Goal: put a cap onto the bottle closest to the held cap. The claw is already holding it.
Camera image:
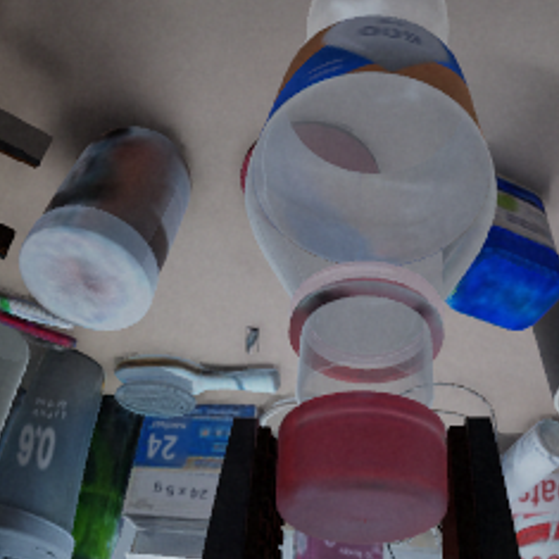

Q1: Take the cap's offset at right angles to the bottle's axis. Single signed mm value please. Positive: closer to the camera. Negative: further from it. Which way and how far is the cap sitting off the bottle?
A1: -4.7
